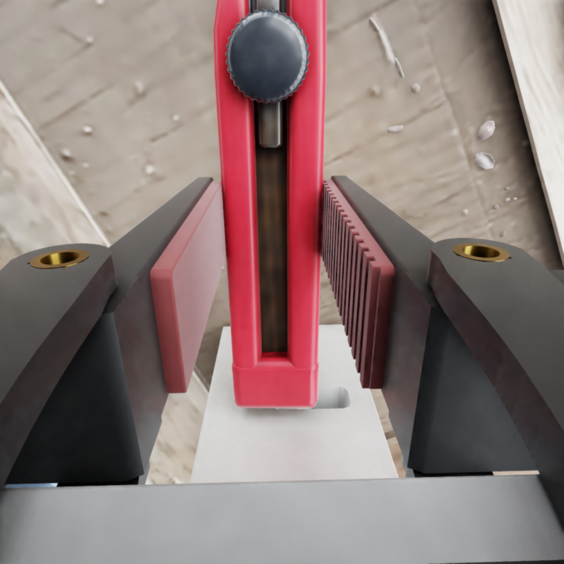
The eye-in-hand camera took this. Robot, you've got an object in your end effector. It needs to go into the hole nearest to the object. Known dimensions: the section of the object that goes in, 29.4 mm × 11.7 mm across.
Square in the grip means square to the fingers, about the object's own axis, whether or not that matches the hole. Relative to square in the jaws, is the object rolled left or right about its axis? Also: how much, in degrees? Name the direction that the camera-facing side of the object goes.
3° left

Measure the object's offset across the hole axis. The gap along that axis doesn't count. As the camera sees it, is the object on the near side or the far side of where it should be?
the near side

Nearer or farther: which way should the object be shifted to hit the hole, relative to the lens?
Farther

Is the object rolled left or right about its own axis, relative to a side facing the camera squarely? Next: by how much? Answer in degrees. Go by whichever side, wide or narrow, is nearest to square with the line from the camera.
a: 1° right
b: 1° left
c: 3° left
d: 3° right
c

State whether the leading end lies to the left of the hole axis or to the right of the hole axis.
Left

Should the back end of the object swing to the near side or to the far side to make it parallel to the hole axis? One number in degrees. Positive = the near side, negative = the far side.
1

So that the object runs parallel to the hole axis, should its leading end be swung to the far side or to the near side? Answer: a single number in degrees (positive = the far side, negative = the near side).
1

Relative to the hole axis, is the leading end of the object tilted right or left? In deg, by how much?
0°

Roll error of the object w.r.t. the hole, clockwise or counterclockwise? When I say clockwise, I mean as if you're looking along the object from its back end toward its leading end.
Clockwise

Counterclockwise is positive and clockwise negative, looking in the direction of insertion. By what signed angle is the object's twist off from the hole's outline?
-2°

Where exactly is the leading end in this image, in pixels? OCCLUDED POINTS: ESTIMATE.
[276, 401]

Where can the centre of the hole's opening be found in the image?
[309, 397]

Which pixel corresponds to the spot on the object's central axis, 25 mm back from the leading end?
[274, 340]

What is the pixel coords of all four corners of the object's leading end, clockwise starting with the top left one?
[238, 391], [315, 392], [316, 411], [234, 410]

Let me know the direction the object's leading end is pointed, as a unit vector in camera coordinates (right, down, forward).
[0.01, 0.92, 0.39]

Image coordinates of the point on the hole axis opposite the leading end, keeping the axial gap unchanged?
[309, 385]

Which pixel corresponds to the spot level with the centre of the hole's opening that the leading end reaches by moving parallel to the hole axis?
[276, 413]
